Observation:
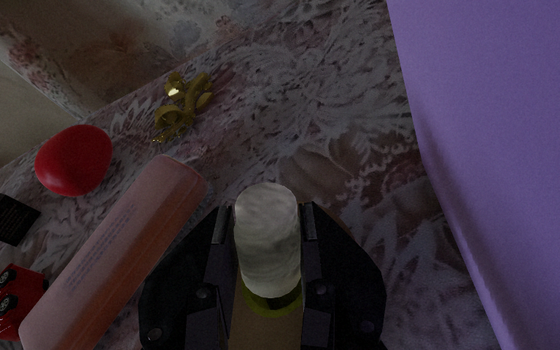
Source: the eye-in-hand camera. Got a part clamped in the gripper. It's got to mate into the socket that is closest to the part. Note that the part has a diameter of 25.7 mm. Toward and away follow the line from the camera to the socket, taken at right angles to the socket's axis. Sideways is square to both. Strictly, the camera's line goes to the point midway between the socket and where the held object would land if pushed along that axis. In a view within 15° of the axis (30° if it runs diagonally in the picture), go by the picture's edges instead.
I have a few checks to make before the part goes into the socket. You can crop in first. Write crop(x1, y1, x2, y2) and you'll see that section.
crop(150, 130, 370, 350)
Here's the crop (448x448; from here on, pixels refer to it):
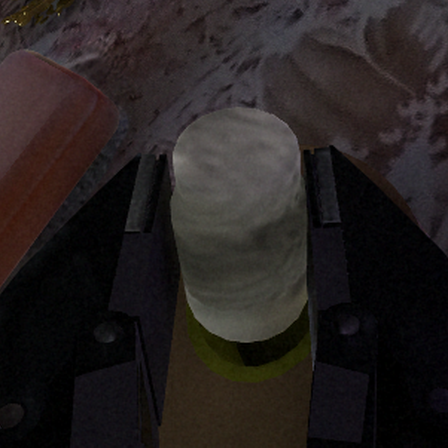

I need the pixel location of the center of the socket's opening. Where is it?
(257, 296)

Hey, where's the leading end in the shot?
(248, 289)

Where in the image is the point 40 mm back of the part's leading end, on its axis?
(237, 162)

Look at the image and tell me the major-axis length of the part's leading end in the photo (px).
121 px

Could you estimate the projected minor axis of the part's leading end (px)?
105 px

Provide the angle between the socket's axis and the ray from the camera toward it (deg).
32.4°

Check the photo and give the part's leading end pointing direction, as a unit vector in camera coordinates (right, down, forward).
[0.03, 0.74, 0.67]

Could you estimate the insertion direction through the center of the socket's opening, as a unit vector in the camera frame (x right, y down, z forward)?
[0.43, 0.54, 0.73]

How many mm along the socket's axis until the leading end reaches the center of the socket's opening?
5.2 mm

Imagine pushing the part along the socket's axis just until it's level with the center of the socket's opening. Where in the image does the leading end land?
(258, 296)

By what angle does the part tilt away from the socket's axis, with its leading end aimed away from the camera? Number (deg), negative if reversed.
+10.6

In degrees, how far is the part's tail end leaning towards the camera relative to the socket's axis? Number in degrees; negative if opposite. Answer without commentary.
+10.6

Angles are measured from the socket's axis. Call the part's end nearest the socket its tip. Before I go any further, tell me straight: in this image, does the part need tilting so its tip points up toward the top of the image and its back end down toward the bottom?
Yes

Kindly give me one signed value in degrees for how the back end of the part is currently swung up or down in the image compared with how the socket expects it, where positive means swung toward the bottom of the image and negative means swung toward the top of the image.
-23.7°
